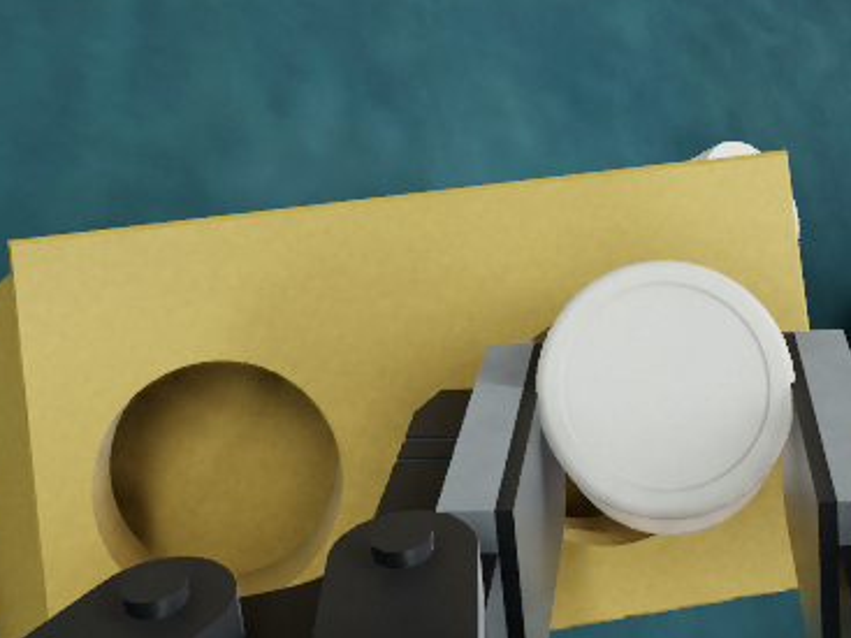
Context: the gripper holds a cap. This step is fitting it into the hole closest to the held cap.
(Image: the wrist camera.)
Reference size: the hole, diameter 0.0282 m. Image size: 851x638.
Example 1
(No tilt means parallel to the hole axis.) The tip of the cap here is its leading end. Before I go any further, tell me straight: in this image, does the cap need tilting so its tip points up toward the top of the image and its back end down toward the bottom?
Yes
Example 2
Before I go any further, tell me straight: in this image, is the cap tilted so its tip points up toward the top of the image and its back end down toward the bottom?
No
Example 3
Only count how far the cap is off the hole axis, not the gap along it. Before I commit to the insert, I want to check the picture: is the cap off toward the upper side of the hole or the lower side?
It's off toward the upper side in the picture.
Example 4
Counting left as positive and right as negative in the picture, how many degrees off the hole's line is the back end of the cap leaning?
15°
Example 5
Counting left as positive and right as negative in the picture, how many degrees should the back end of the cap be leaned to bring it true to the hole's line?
-15°
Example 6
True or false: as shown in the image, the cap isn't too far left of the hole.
True
